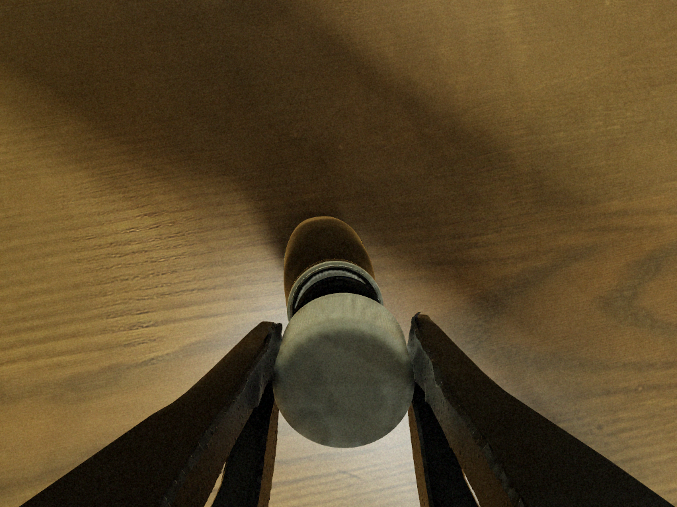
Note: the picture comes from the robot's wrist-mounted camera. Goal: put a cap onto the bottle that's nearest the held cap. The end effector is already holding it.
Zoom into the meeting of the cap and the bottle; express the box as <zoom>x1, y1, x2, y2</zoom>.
<zoom>240, 250, 470, 480</zoom>
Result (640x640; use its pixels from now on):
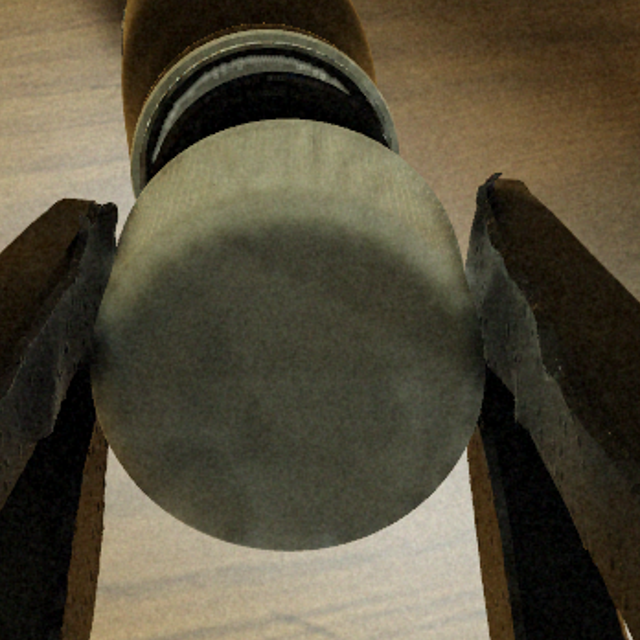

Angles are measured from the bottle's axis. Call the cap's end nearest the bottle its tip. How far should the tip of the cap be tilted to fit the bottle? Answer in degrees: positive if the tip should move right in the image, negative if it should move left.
-6°

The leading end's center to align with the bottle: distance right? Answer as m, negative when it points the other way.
0.0009

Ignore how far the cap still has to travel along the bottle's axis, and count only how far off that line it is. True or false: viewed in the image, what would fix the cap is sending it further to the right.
True

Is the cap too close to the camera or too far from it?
Too far

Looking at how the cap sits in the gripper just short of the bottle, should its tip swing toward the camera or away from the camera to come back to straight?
Its tip should swing 5° away from the camera.

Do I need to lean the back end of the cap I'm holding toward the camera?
Yes.

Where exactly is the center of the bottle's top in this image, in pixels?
x=275, y=195

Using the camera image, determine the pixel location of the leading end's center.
x=287, y=284

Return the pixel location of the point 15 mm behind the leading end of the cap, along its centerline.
x=287, y=378

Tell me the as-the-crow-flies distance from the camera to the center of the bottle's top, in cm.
11.1 cm

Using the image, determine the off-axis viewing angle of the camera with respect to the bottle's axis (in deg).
16°

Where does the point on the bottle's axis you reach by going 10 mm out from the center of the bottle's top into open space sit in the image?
x=283, y=226

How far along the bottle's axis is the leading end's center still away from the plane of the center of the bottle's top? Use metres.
0.0146 m

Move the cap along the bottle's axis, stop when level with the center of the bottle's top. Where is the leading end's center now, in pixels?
x=274, y=232

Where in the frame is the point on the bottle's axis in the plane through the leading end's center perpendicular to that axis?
x=288, y=242
